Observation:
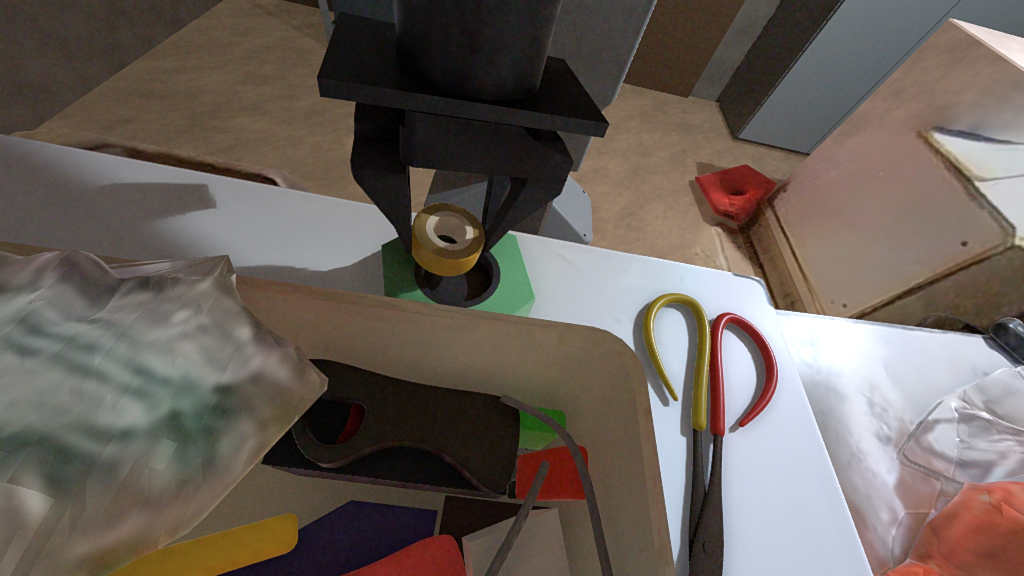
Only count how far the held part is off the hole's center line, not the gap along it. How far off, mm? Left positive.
9.2 mm
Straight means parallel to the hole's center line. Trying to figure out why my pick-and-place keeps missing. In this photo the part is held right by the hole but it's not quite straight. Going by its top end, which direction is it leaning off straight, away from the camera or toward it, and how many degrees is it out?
Toward the camera, 3°
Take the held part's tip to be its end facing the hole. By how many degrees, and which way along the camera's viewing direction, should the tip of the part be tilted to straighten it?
3° toward the camera
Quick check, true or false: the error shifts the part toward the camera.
False
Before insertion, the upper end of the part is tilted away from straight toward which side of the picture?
Right
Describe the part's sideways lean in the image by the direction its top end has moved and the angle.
Right, 9°
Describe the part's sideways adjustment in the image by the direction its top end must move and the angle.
Left, 9°
